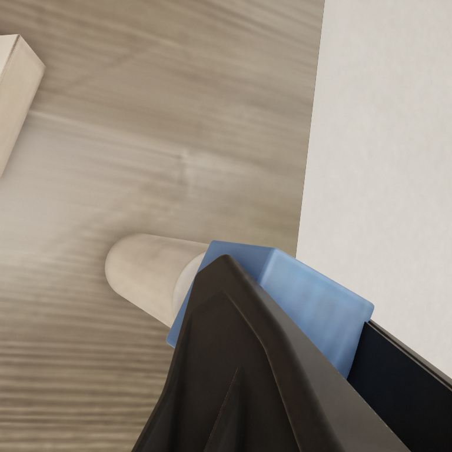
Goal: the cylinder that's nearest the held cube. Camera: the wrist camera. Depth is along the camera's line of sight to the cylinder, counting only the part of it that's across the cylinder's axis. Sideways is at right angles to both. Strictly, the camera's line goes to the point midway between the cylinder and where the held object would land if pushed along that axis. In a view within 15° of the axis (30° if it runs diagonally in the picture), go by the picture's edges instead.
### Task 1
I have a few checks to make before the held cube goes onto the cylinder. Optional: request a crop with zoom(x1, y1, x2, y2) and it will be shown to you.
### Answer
zoom(80, 172, 360, 452)
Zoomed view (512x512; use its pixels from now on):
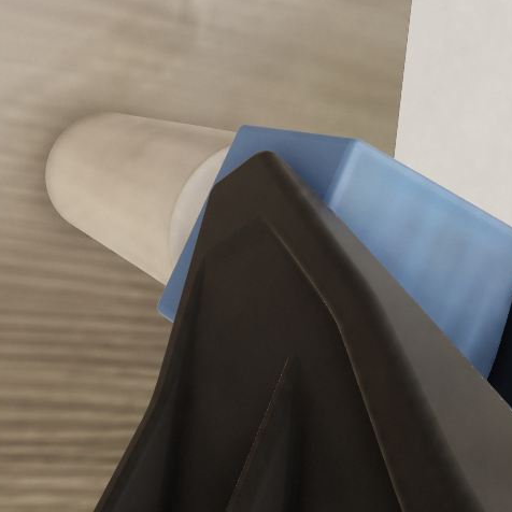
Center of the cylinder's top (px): [260, 231]
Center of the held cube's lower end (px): [285, 256]
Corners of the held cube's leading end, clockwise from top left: [240, 121], [401, 209], [328, 384], [152, 310]
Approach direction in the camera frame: [-0.43, -0.03, 0.90]
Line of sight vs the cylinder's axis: 27°
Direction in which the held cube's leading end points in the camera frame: [-0.45, -0.03, 0.89]
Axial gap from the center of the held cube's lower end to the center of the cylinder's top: 17.6 mm
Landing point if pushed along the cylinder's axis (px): [234, 235]
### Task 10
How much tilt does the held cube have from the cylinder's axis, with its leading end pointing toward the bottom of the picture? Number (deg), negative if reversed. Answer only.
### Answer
1
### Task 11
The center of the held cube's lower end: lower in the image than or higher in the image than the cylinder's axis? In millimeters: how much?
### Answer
2.0 mm lower
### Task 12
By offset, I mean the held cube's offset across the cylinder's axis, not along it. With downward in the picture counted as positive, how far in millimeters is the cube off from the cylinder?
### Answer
+2.0 mm
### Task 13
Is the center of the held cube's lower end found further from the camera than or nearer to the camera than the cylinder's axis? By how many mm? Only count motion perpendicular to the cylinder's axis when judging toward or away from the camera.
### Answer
4.0 mm nearer
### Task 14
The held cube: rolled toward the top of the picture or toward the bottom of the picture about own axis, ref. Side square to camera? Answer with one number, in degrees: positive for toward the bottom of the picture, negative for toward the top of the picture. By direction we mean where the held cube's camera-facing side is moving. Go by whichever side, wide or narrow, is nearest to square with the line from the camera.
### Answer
-4
